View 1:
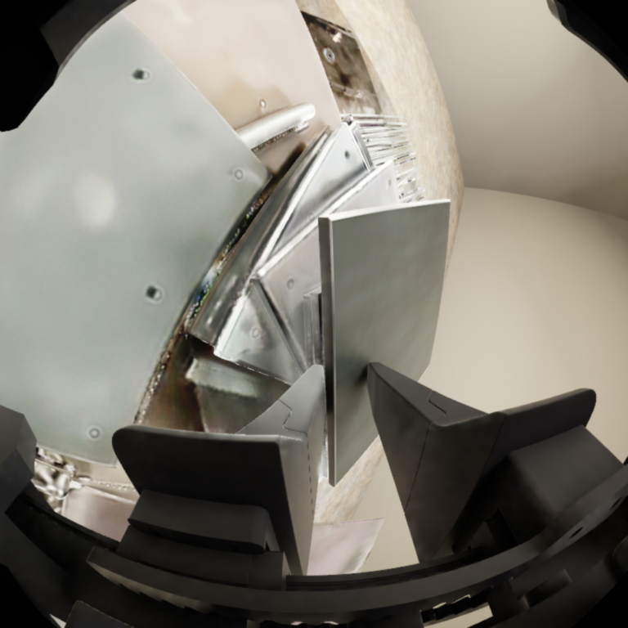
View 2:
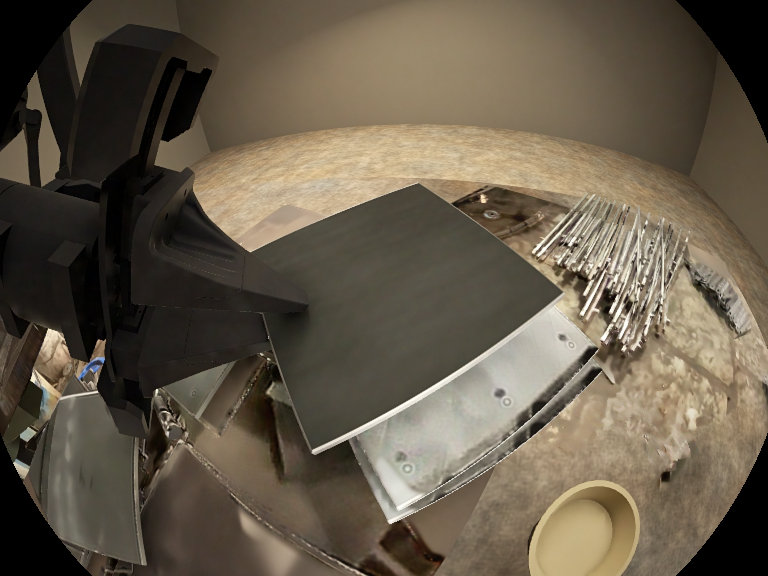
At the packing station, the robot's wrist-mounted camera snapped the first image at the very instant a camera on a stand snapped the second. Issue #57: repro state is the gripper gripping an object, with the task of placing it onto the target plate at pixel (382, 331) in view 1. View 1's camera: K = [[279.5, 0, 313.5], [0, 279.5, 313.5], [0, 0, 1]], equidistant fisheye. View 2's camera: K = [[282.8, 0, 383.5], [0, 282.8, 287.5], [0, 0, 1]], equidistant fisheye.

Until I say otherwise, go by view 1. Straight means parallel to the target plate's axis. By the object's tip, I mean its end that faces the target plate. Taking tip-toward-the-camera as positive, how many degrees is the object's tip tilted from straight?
-3 degrees
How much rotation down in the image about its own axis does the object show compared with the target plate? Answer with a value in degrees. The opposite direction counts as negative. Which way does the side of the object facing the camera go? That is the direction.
0
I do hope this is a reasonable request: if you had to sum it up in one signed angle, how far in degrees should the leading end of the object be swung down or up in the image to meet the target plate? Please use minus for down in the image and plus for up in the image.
-3°
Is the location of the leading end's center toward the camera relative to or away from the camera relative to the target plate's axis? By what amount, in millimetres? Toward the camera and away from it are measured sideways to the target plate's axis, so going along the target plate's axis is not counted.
toward, 21.2 mm
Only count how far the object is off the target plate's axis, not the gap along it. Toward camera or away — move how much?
21.2 mm away from the camera.
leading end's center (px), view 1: (401, 328)
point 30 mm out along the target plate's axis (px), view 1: (430, 343)
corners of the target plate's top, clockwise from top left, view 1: (316, 294), (417, 235), (409, 346), (327, 454)
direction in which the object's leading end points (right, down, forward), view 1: [-0.76, -0.26, 0.59]
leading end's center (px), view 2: (384, 273)
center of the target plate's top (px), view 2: (426, 302)
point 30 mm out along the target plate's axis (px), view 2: (429, 257)
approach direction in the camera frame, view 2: [0.06, 0.70, 0.71]
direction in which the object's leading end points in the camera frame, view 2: [0.11, 0.66, 0.74]
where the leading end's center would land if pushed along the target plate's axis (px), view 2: (386, 296)
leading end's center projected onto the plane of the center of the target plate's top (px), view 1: (371, 321)
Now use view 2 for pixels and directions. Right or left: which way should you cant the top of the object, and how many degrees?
Right, 3 degrees
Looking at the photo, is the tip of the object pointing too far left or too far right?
It's pointing too far right.
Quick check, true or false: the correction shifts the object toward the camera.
True
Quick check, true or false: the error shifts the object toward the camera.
False
